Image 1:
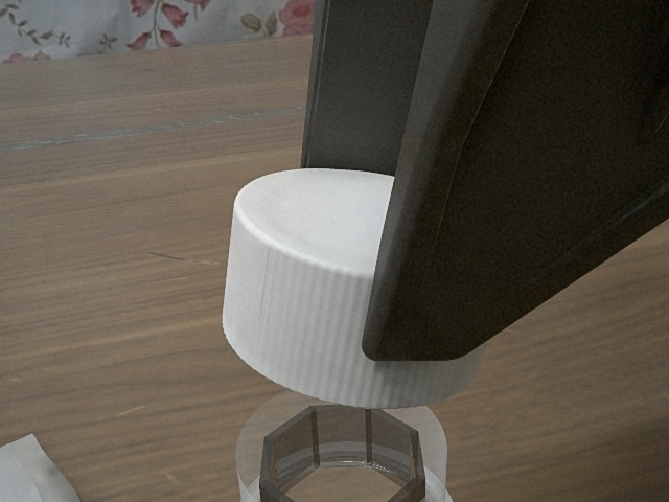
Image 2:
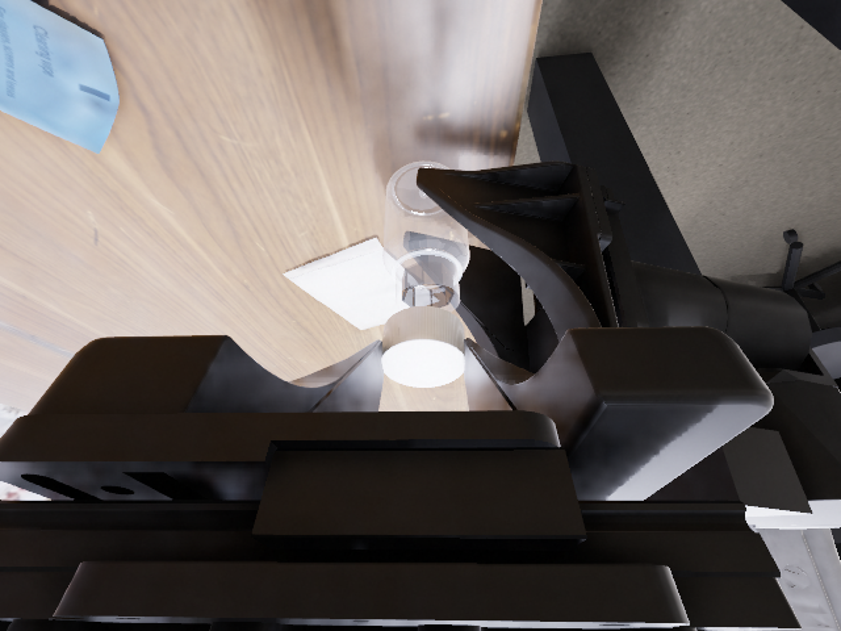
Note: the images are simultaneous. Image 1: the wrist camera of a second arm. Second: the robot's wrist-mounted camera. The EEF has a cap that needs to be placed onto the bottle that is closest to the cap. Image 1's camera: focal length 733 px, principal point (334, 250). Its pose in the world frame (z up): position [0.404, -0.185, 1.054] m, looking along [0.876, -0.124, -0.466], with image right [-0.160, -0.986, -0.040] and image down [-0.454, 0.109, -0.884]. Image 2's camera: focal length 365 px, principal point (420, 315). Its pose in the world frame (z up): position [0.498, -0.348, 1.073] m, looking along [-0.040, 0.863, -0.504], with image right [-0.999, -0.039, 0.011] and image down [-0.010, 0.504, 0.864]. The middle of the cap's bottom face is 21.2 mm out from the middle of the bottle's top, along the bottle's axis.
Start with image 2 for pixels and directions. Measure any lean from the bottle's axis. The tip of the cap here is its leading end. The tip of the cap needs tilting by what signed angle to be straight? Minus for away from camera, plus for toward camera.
+11°
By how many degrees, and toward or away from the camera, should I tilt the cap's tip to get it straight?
11 degrees, toward the camera.
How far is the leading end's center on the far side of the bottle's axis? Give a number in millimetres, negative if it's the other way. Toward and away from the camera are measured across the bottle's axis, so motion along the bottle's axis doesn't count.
-2.9
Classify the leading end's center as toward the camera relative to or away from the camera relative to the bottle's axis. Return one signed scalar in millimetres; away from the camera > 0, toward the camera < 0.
-2.9
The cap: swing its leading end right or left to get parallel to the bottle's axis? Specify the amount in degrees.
1° left
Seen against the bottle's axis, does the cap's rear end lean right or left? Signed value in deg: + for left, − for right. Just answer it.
1
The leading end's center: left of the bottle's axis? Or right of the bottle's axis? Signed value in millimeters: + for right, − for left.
-2.1
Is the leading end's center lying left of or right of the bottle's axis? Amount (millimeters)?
2.1 mm left
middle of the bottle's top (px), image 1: (341, 456)
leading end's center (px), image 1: (352, 329)
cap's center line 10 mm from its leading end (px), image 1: (364, 266)
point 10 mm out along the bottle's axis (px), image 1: (339, 404)
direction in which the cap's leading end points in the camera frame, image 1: [-0.15, 0.90, 0.41]
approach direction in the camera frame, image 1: [0.04, 0.88, 0.47]
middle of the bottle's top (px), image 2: (427, 297)
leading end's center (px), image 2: (423, 333)
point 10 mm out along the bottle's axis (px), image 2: (427, 315)
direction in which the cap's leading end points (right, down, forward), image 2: [0.01, -0.75, 0.66]
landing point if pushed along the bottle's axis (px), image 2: (423, 294)
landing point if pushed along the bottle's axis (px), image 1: (356, 443)
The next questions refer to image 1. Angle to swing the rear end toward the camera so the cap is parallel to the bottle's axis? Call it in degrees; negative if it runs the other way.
3
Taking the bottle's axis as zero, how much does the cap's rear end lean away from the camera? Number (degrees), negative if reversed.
3
